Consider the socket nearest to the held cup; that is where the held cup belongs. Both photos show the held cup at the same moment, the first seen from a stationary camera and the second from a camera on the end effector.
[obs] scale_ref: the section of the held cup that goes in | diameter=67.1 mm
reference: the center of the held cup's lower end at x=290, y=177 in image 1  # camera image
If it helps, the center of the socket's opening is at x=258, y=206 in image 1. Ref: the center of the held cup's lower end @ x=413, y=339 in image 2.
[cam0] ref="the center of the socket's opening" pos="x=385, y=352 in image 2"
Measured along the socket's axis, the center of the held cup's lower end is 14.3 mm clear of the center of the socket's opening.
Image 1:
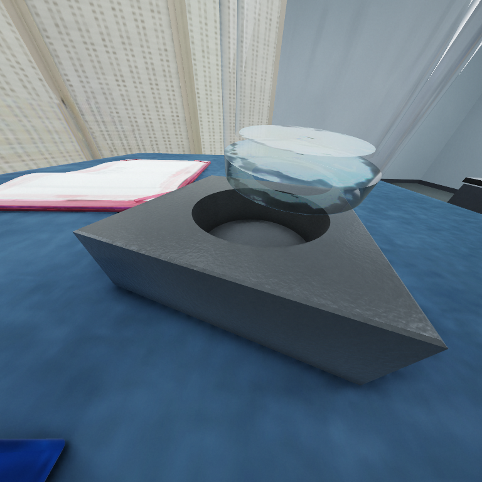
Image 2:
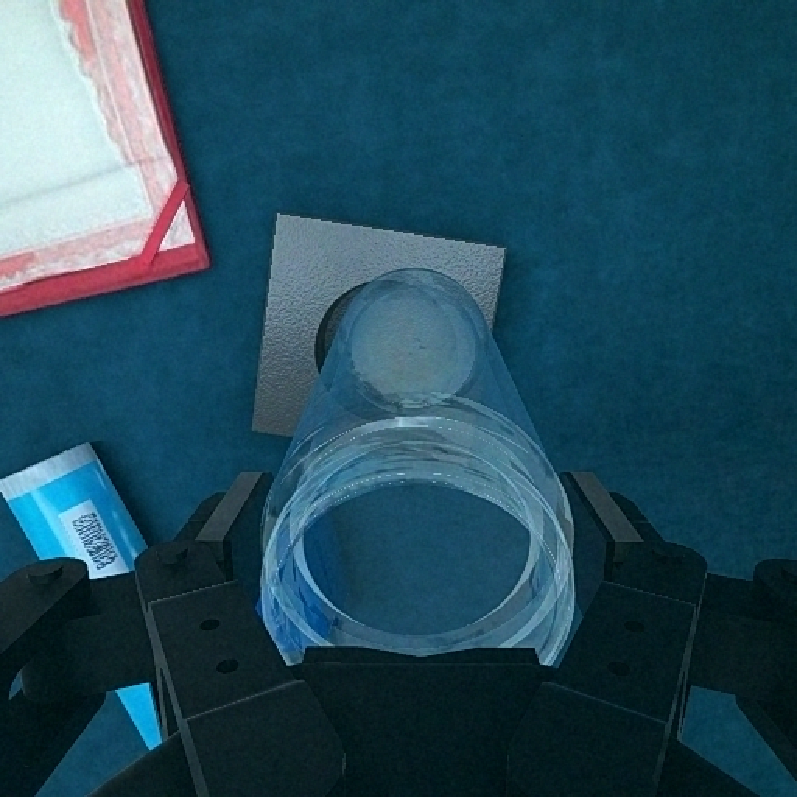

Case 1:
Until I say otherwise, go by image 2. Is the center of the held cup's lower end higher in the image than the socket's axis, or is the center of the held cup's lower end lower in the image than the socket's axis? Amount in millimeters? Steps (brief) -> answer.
Leading end at x=413, y=339, socket at x=385, y=352
Gap along the axis ≈ 14.3 mm
Pushed straight in, it lands at x=414, y=336
Its miss has a component of 16.5 px up in the image
Scale that way ≈ 2.06 px/mm
Offset = 16.5 / 2.06 = 8.0 mm
Answer: 8.0 mm higher
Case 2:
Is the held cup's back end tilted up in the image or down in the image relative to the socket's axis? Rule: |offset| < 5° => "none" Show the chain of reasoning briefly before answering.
Leading end at x=413, y=339
50 mm back along its center line: x=414, y=374
If it were straight, that would be at x=406, y=352
The difference has a component of 21.5 px down in the image
At about 2.57 px/mm, that's 21.5 / 2.57 = 8.4 mm
Its back end leans asin(8.4 / 50) = 10° that way, so its leading end points up in the image
Answer: down
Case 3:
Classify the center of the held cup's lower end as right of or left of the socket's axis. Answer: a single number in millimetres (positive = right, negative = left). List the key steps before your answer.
Leading end at x=413, y=339, socket at x=385, y=352
Gap along the axis ≈ 14.3 mm
Pushed straight in, it lands at x=414, y=336
Its miss has a component of 29.1 px right
Scale that way ≈ 2.06 px/mm
Offset = 29.1 / 2.06 = 14.1 mm
Answer: 14.1
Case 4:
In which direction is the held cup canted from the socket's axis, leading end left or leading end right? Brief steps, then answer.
Leading end at x=413, y=339
50 mm back along its center line: x=414, y=374
If it were straight, that would be at x=406, y=352
The difference has a component of 8.4 px right
At about 2.58 px/mm, that's 8.4 / 2.58 = 3.3 mm
Its back end leans asin(3.3 / 50) = 4° that way, so its leading end points left
Answer: left
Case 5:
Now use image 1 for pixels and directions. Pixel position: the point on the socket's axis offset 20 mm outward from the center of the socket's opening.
x=262, y=165
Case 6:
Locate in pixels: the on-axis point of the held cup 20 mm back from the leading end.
x=304, y=128
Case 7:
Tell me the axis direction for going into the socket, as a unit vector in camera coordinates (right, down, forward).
[-0.02, 0.81, 0.59]
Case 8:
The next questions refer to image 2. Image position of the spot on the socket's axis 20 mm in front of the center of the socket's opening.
x=381, y=358
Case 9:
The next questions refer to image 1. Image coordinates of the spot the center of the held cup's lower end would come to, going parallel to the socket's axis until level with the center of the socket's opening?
x=284, y=203
